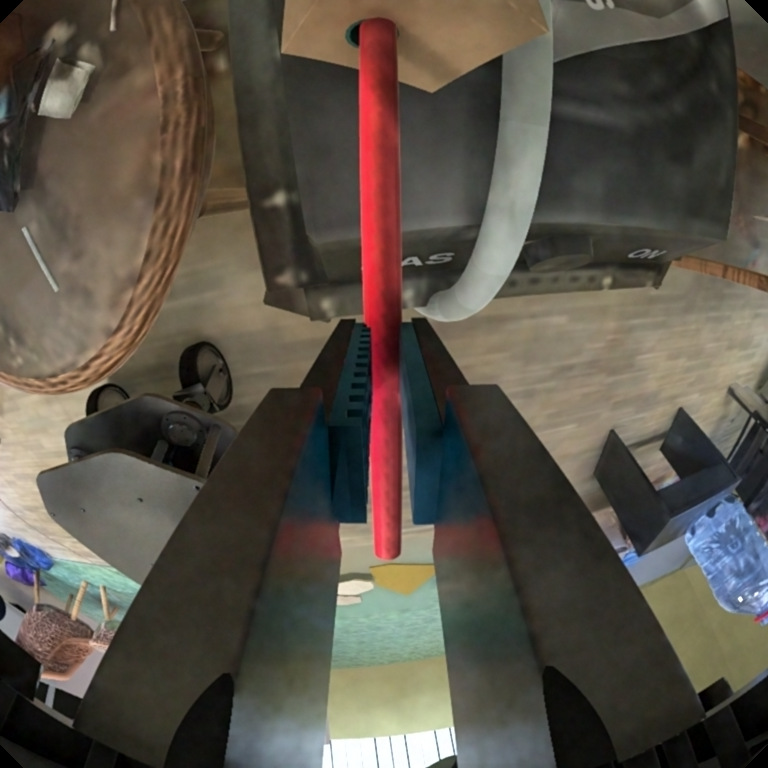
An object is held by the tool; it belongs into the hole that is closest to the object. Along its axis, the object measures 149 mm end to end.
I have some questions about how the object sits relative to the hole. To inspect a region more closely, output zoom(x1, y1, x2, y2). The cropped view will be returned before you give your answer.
zoom(260, 0, 410, 150)
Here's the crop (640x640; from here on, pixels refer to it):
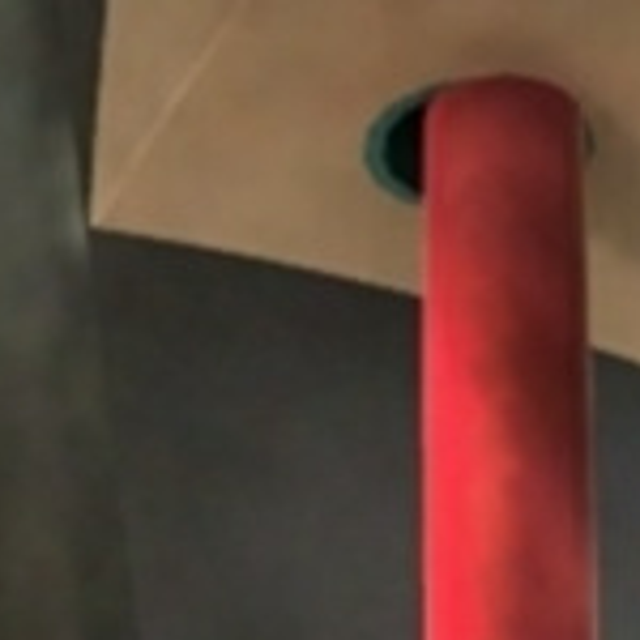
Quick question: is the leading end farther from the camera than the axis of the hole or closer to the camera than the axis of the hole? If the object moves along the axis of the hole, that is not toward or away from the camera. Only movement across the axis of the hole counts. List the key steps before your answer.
Leading end at (504, 120), hole at (478, 149)
Gap along the axis ≈ 0.5 mm
Pushed straight in, it lands at (504, 115)
Its miss has a component of 32.4 px closer to the camera
Scale that way ≈ 9.09 px/mm
Offset = 32.4 / 9.09 = 3.6 mm
So: closer
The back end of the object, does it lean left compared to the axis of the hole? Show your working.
Leading end at (504, 120)
30 mm back along its center line: (511, 477)
If it were straight, that would be at (531, 472)
The difference has a component of 19.6 px left
At about 17.6 px/mm, that's 19.6 / 17.6 = 1.1 mm
Its back end leans asin(1.1 / 30) = 2° that way, so its leading end points right
So: yes
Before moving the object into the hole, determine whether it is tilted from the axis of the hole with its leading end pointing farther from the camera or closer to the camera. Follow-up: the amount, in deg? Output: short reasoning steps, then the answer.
Leading end at (504, 120)
30 mm back along its center line: (511, 477)
If it were straight, that would be at (531, 472)
The difference has a component of 4.9 px farther from the camera
At about 8.08 px/mm, that's 4.9 / 8.08 = 0.6 mm
Its back end leans asin(0.6 / 30) = 1° that way, so its leading end points closer to the camera
So: 1 degree closer
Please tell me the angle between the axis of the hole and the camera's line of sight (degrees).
48
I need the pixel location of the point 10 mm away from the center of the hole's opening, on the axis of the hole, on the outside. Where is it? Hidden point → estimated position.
(485, 252)
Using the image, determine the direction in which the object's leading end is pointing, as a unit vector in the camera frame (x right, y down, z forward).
[-0.02, -0.97, -0.24]
